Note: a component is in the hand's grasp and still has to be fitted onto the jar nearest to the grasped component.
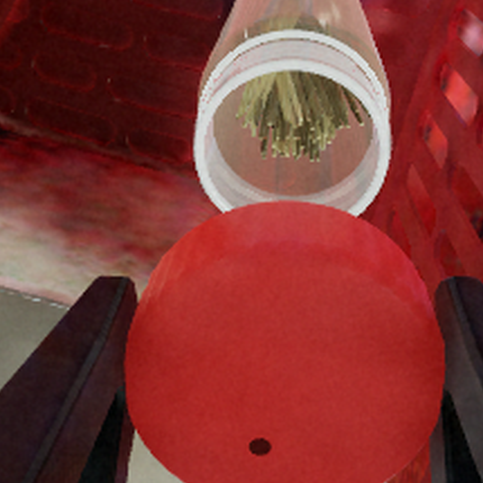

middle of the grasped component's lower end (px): (285, 336)
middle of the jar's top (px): (291, 154)
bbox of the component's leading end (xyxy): [139, 199, 432, 452]
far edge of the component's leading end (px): (278, 452)
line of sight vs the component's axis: 28°
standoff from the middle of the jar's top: 32 mm
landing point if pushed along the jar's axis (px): (290, 233)
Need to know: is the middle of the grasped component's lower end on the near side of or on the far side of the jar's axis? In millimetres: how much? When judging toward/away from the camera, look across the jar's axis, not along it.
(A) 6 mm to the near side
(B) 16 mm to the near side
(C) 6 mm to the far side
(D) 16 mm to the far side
D
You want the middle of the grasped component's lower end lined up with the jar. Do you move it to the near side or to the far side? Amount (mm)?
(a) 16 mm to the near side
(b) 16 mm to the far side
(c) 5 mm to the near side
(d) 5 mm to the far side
a
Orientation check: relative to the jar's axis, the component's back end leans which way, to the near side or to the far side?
near side
